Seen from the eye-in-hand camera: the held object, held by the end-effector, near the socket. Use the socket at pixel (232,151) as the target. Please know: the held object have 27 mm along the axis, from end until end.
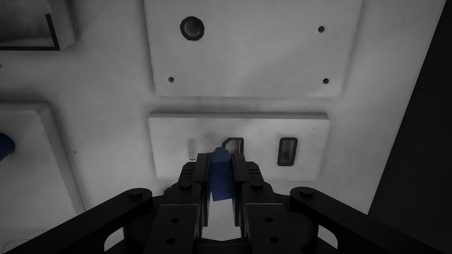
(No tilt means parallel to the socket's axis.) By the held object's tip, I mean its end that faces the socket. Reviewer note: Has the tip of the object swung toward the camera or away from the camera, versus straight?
The tip has swung 15° away from the camera.
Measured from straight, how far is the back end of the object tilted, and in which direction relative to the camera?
15°, toward the camera
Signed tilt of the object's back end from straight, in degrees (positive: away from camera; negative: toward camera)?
-15°
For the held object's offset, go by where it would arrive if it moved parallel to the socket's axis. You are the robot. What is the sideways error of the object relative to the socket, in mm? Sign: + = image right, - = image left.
-7.6 mm
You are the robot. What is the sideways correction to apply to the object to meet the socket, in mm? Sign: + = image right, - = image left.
+7.6 mm
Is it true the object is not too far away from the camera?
Yes
